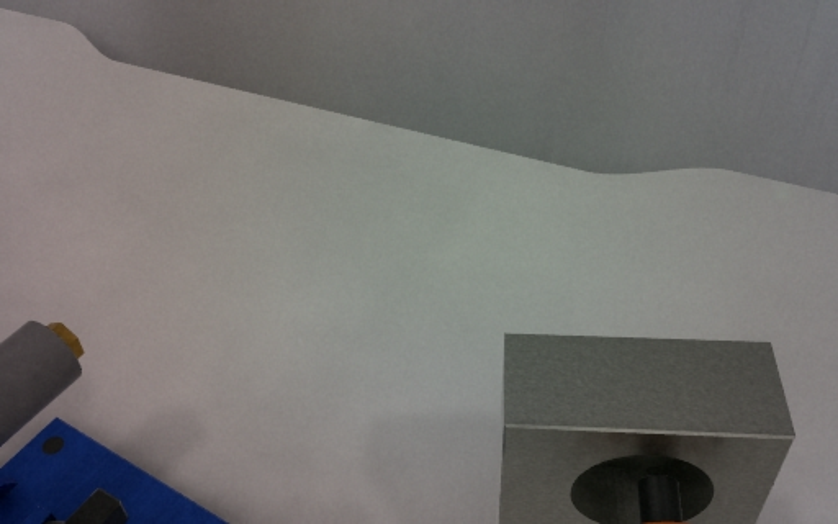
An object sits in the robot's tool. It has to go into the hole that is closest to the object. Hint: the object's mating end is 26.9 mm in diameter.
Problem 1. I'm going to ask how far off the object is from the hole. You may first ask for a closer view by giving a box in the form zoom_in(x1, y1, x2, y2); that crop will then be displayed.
zoom_in(468, 154, 838, 524)
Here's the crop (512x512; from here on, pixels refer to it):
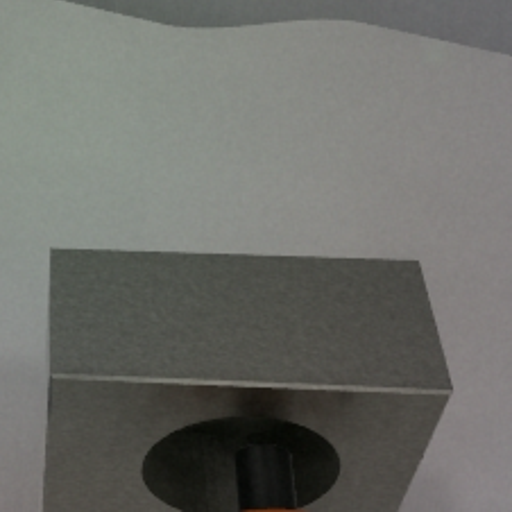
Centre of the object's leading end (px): [261, 452]
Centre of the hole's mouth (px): [239, 470]
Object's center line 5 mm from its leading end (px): [264, 482]
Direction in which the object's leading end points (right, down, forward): [0.05, -0.83, 0.55]
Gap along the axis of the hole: 1.5 mm
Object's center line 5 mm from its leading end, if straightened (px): [265, 479]
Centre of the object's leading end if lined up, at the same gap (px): [240, 478]
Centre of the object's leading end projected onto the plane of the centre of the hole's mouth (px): [260, 444]
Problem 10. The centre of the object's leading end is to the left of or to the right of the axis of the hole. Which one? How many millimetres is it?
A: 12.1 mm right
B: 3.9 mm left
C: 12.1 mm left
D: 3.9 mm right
D
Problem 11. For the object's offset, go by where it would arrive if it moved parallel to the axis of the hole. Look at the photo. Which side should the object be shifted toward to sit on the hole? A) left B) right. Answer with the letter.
A
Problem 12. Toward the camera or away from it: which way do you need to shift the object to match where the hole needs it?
Away
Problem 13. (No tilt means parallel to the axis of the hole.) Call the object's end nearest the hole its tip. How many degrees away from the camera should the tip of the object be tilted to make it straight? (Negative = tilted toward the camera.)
12°
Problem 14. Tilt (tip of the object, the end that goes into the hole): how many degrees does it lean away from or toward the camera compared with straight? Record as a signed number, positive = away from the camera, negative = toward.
-12°
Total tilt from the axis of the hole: 12 degrees
